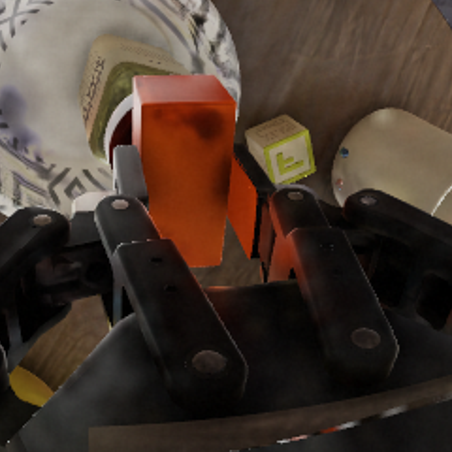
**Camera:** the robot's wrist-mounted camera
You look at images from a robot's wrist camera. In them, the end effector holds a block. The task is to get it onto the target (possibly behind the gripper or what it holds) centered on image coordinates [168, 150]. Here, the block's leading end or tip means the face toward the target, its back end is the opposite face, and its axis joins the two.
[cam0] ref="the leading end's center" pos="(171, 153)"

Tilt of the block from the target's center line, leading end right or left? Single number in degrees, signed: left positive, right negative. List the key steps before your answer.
Leading end at (171, 153)
20 mm back along its center line: (180, 179)
If it were straight, that would be at (186, 176)
The difference has a component of 5.1 px left
At about 2.99 px/mm, that's 5.1 / 2.99 = 1.7 mm
Its back end leans asin(1.7 / 20) = 5° that way, so its leading end points right
Final answer: -5
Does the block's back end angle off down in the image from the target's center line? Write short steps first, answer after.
Leading end at (171, 153)
20 mm back along its center line: (180, 179)
If it were straight, that would be at (186, 176)
The difference has a component of 2.9 px down in the image
At about 2.8 px/mm, that's 2.9 / 2.8 = 1.0 mm
Its back end leans asin(1.0 / 20) = 3° that way, so its leading end points up in the image
Final answer: yes
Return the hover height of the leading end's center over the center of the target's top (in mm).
3.0 mm
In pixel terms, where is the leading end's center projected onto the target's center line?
(170, 153)
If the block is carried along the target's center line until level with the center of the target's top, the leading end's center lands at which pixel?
(169, 150)
